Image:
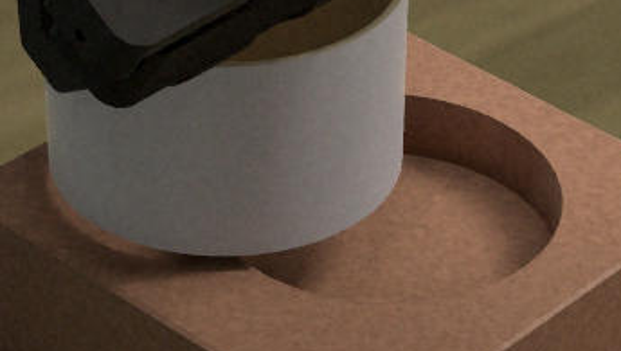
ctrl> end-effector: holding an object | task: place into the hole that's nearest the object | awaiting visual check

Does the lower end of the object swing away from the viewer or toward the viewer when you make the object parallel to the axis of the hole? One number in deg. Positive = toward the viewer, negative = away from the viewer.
-0.8
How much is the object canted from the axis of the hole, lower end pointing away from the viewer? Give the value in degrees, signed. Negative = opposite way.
-0.8
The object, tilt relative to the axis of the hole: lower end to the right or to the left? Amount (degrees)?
Right, 0.4°
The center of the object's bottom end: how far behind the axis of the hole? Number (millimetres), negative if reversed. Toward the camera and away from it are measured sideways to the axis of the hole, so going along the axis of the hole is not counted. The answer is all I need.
10
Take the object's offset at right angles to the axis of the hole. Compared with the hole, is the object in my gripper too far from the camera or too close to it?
It's too far from the camera.
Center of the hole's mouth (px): (383, 192)
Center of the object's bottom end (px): (226, 152)
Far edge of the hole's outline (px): (381, 93)
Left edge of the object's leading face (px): (49, 149)
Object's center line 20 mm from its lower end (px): (225, 77)
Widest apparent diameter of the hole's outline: 360 px
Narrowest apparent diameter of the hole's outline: 209 px
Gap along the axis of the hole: 3 mm
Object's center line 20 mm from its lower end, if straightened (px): (226, 78)
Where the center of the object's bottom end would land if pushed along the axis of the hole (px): (226, 163)
